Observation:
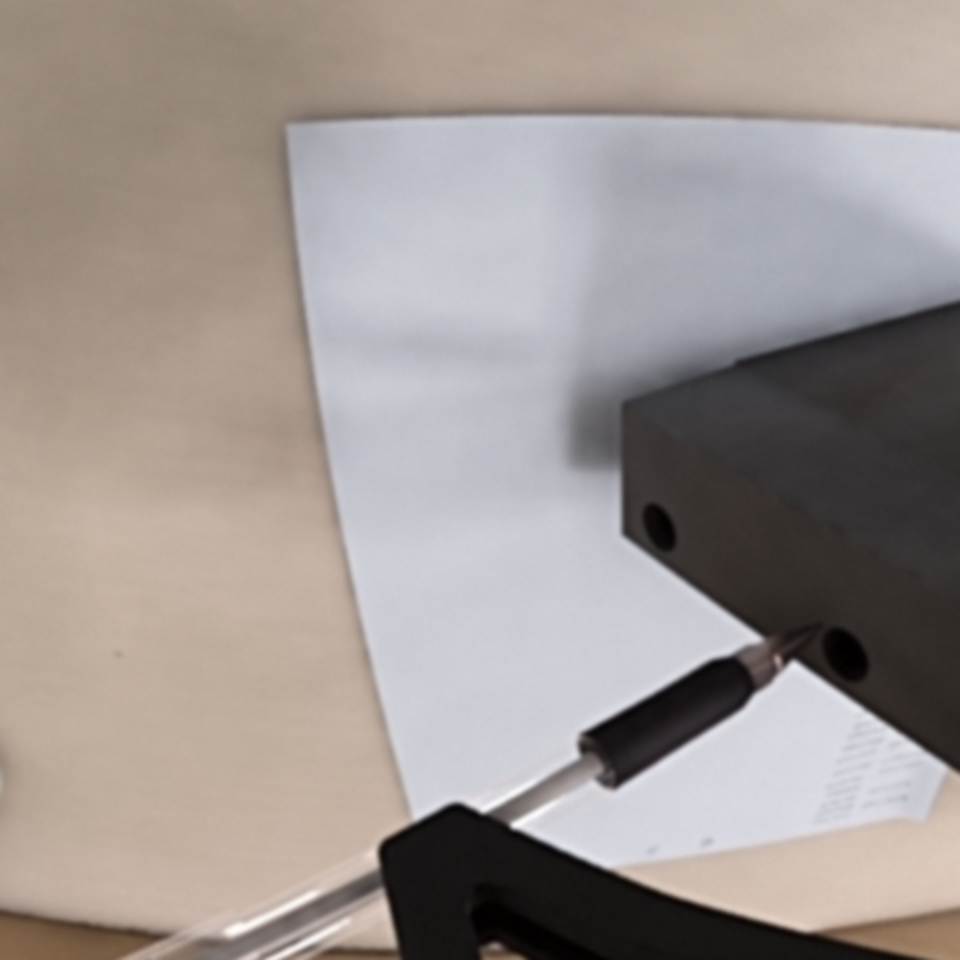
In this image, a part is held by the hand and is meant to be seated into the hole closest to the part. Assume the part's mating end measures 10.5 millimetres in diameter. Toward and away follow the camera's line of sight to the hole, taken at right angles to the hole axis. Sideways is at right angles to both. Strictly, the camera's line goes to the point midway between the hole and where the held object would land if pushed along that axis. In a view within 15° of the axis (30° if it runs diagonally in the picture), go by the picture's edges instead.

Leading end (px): (821, 624)
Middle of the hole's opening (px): (845, 655)
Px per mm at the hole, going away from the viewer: 3.3
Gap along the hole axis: 0.4 mm
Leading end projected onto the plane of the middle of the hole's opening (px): (823, 623)
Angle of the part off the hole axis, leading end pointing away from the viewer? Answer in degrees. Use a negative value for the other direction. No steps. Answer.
0.4
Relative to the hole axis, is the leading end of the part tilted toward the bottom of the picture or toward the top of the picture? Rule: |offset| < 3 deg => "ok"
ok
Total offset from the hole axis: 7.3 mm
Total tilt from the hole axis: 1.2 deg
